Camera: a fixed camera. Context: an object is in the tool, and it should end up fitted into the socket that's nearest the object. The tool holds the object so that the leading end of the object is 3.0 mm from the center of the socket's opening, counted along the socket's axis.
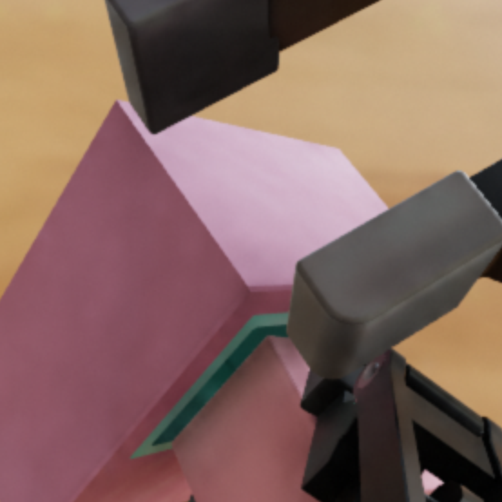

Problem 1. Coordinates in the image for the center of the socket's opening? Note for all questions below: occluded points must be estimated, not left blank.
(260, 380)
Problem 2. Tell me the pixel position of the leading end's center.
(276, 393)
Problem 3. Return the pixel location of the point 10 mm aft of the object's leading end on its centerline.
(301, 439)
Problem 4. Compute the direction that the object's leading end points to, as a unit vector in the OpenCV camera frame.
[-0.41, -0.77, 0.49]
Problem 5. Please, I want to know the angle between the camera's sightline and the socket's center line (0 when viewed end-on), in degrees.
72 deg
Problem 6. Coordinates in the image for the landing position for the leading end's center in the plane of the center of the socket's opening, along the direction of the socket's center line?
(268, 380)
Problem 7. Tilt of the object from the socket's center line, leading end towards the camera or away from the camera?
away
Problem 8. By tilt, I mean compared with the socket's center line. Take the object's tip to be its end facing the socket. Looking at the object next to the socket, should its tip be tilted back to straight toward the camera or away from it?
Its tip should be tilted back toward the camera.
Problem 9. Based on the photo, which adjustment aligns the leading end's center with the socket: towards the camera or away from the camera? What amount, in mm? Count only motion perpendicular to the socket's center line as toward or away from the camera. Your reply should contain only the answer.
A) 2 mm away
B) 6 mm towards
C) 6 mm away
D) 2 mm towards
D
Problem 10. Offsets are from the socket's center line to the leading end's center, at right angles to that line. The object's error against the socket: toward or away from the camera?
Away
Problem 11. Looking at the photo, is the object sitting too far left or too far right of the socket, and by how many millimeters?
Too far right, 1 mm
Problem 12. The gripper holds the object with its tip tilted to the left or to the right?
The tip is tilted to the right.
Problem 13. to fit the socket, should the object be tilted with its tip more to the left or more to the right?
left
